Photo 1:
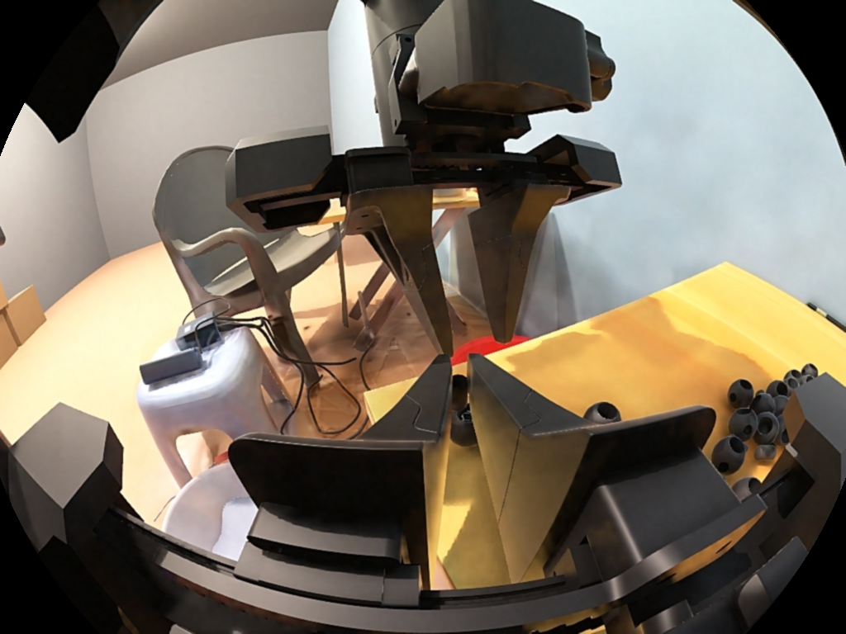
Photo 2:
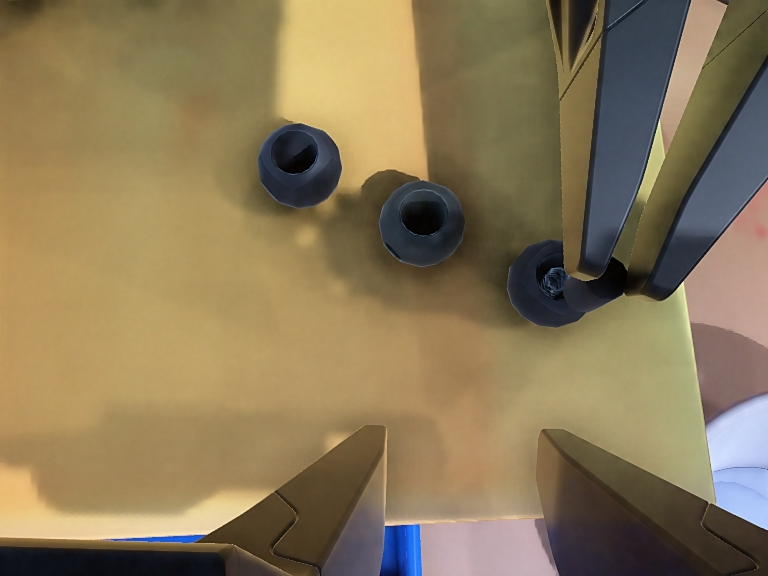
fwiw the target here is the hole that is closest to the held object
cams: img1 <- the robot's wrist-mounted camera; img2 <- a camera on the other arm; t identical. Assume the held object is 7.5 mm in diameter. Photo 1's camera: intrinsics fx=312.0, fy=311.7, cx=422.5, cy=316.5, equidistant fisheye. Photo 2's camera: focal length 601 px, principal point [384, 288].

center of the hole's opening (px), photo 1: [468, 412]
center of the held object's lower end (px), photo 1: [457, 404]
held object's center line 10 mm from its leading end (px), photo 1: [458, 385]
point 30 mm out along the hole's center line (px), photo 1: [473, 350]
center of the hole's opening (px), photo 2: [561, 276]
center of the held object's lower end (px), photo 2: [582, 292]
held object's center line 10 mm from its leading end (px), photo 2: [601, 280]
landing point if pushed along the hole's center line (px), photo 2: [578, 295]
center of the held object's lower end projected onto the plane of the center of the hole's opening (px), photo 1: [457, 408]
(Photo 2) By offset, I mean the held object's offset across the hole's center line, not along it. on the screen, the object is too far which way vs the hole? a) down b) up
a
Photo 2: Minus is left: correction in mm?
-3 mm
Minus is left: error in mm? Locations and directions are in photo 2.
3 mm
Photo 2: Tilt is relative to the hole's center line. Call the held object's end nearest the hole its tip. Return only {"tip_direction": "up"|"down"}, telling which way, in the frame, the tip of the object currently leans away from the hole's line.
{"tip_direction": "down"}
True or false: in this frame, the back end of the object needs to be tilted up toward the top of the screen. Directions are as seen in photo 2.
False
